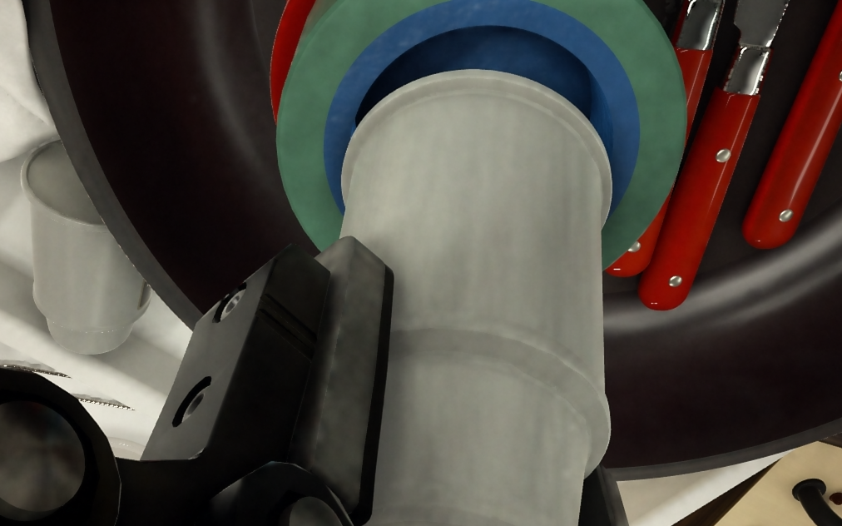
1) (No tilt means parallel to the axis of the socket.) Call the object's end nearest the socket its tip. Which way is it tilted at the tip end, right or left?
right
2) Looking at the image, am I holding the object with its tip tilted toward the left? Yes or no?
No
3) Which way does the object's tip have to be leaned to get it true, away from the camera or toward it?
Away
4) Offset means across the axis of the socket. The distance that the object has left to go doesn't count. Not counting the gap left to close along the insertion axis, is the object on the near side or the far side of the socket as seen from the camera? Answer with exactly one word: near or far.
far
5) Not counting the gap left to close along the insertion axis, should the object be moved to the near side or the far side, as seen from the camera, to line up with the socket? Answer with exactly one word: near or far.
near
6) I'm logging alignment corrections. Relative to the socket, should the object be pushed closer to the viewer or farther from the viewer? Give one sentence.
It should be pushed closer to the viewer.
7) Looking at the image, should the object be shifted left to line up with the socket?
No
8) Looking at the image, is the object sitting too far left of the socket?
Yes
